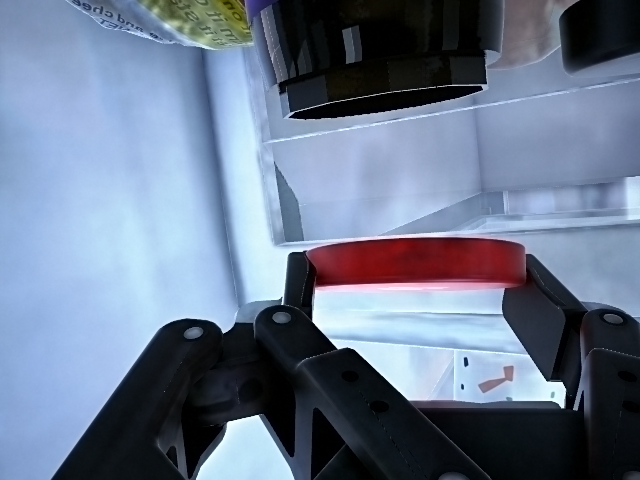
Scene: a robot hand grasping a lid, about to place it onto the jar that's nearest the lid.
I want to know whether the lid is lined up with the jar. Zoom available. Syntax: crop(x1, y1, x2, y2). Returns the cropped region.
crop(210, 30, 580, 400)
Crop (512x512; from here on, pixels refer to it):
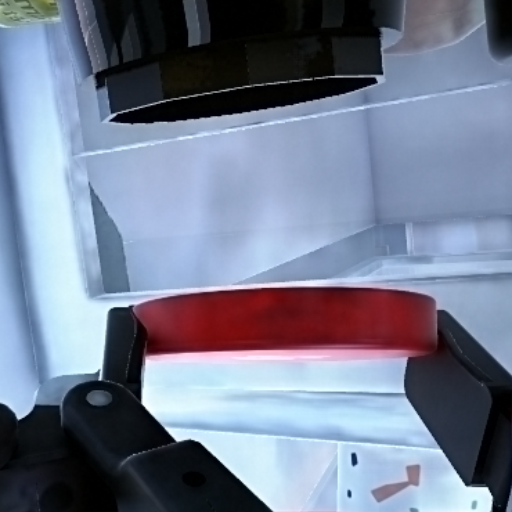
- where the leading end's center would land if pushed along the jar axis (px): (256, 102)
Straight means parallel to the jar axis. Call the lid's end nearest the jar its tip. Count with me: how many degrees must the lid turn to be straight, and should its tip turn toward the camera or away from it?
17 degrees, toward the camera.
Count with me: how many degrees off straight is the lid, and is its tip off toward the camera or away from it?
17 degrees, away from the camera.
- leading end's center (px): (278, 306)
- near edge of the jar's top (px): (237, 87)
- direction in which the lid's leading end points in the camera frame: [-0.01, -0.99, 0.13]
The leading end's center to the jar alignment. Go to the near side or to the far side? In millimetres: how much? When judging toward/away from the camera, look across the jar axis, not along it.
Hard to tell from this view: probably between 9 mm to the near side and 5 mm to the far side. A closer look or another angle would help.
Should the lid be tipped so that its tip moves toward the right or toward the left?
Its tip should move toward the left.
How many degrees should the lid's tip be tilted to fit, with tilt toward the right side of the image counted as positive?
-5°
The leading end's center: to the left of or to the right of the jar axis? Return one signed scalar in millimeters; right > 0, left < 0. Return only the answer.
3
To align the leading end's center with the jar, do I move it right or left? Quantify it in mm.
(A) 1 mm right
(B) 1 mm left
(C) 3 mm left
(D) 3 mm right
C
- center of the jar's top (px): (240, 102)
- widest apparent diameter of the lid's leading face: 304 px
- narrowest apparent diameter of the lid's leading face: 33 px
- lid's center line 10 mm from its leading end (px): (280, 352)
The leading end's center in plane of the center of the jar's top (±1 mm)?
no
